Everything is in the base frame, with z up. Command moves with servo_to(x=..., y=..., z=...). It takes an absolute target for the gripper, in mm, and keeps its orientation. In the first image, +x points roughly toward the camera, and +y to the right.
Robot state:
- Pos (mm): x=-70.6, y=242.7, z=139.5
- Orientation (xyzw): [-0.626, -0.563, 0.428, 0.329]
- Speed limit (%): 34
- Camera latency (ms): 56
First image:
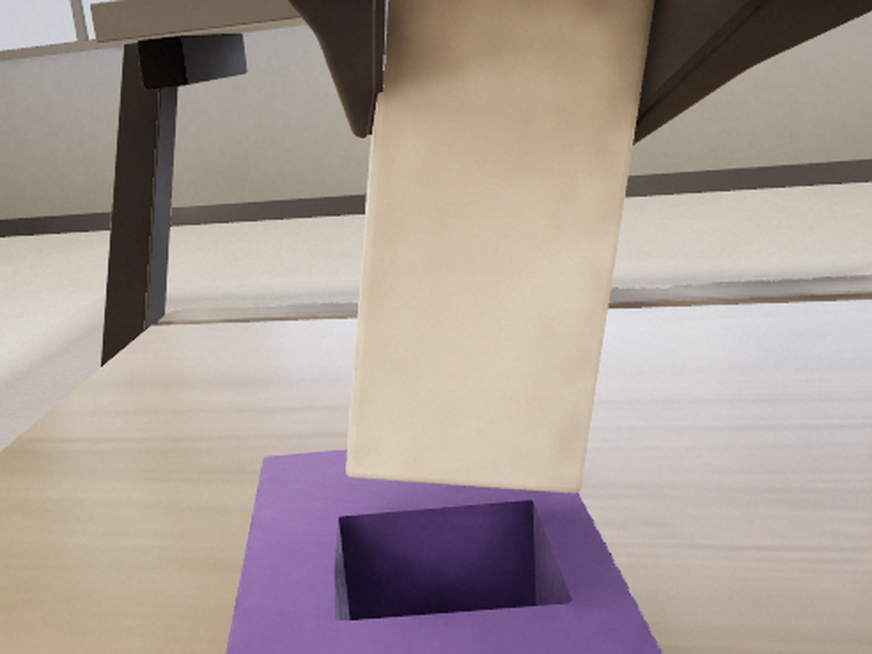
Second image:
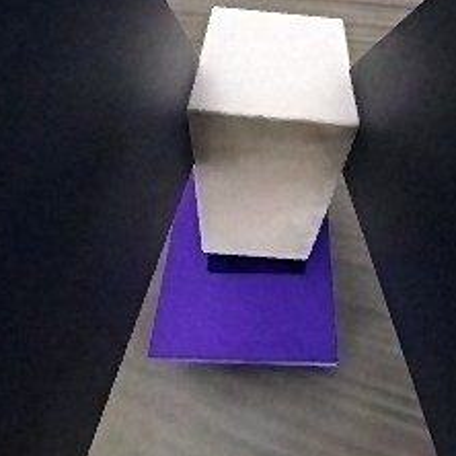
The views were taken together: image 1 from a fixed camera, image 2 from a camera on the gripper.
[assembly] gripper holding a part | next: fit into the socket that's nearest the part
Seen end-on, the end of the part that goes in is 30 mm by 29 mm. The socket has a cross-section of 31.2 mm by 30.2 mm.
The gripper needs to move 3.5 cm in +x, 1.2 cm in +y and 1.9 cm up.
servo_to(x=-35.6, y=254.7, z=158.5)

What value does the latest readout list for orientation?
[-0.626, -0.563, 0.428, 0.329]
